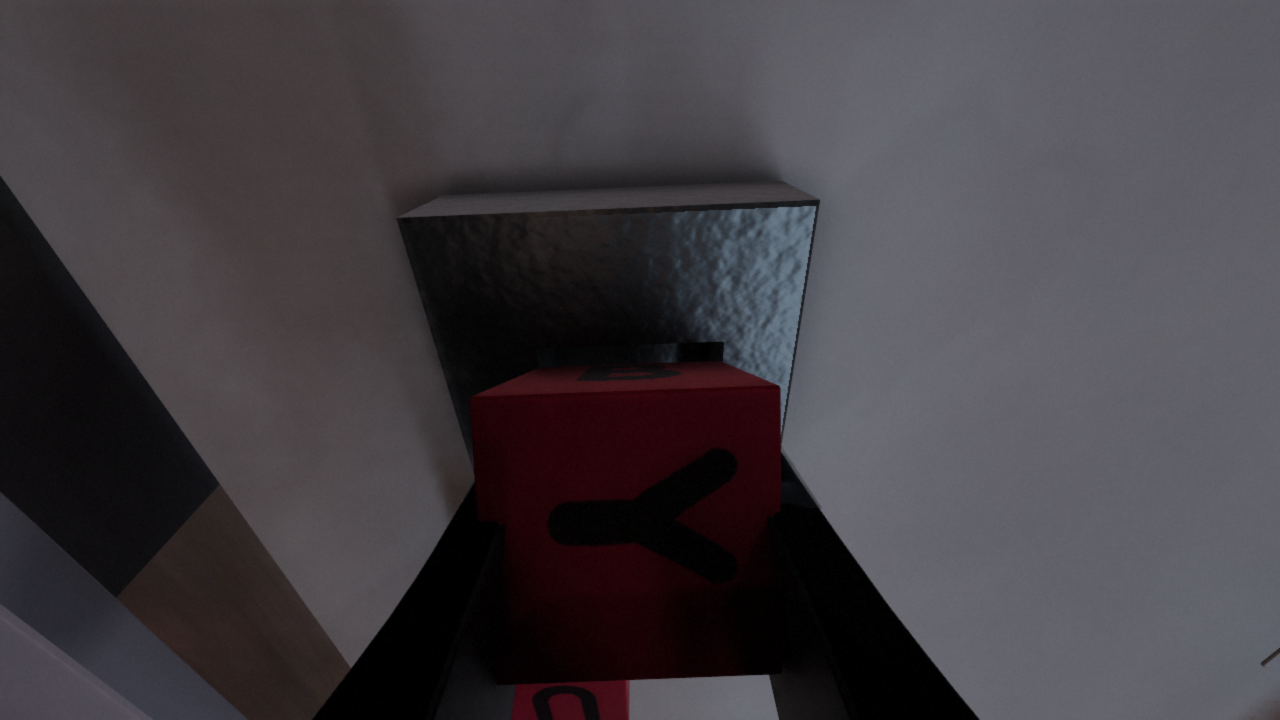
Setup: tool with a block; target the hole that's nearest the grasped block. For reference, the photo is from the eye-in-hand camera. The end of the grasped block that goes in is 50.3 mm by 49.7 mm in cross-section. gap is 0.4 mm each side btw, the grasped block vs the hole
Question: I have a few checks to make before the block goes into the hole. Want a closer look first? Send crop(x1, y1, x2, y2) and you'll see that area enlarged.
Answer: crop(310, 230, 800, 720)
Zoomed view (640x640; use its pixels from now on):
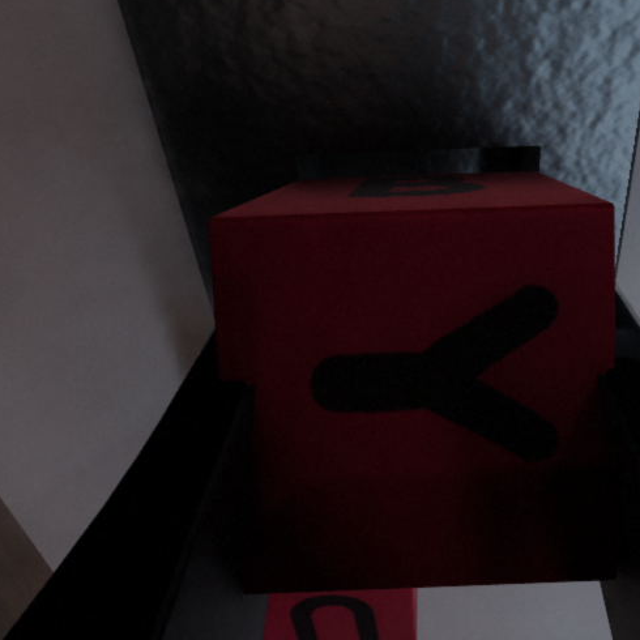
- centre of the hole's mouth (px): (423, 247)
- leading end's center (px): (422, 290)
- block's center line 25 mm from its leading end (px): (421, 331)
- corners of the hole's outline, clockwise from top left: (294, 155), (540, 145), (529, 324), (325, 332)
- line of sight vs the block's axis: 16°
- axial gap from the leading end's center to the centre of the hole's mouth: 11.5 mm
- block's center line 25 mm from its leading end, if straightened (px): (423, 386)
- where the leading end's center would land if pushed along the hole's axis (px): (422, 256)
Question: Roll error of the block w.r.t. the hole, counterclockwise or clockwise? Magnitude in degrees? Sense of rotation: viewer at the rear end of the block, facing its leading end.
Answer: 0°
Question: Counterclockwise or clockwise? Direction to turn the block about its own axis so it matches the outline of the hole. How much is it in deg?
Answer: 0°
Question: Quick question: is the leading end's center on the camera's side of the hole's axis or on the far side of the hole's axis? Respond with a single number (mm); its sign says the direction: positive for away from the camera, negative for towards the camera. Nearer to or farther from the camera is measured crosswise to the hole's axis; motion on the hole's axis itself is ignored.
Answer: 2.5
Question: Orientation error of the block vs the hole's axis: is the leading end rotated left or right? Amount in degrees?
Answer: 0°
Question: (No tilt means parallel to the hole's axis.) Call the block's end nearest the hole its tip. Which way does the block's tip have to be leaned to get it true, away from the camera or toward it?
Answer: Toward
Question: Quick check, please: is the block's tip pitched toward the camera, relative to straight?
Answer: No
